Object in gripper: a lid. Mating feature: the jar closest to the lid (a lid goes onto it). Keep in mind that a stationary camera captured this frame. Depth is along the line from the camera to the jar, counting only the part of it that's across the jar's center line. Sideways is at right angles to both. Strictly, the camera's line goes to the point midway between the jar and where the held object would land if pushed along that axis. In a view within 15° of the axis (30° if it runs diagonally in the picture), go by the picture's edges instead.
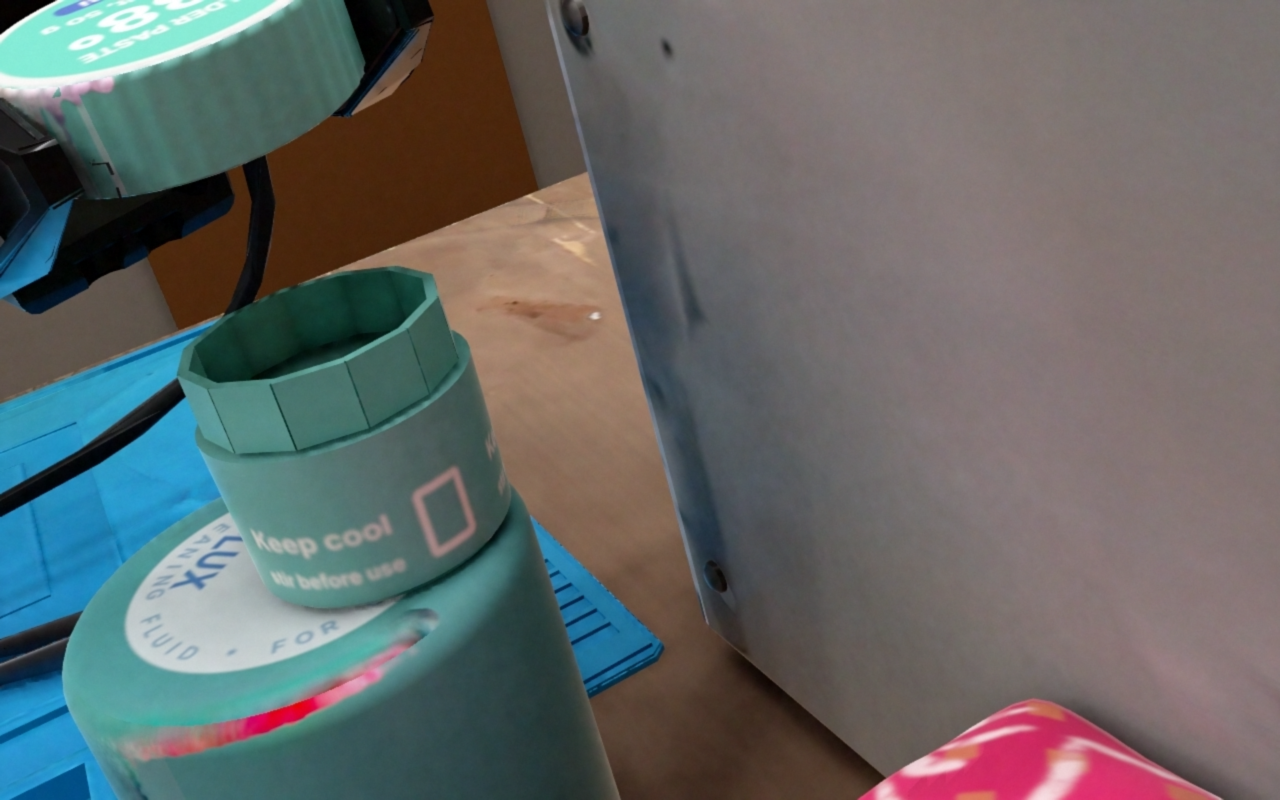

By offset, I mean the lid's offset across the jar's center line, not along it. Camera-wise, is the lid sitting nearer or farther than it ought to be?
nearer

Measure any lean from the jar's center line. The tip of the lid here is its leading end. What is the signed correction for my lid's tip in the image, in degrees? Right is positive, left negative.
-2°

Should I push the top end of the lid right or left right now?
Right

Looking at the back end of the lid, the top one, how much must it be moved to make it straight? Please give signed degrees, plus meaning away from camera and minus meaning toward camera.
+9°

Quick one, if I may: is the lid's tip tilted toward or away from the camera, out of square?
Away

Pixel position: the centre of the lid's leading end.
(199, 114)

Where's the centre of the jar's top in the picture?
(308, 322)

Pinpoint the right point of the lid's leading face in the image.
(362, 57)

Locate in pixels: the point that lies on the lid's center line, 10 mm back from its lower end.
(161, 27)

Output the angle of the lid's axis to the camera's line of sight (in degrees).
71

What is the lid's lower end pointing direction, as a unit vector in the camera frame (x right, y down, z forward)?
[0.20, 0.79, 0.58]

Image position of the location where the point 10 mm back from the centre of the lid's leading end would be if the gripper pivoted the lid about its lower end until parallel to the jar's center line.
(163, 23)

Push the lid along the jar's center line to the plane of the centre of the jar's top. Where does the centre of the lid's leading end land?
(284, 333)
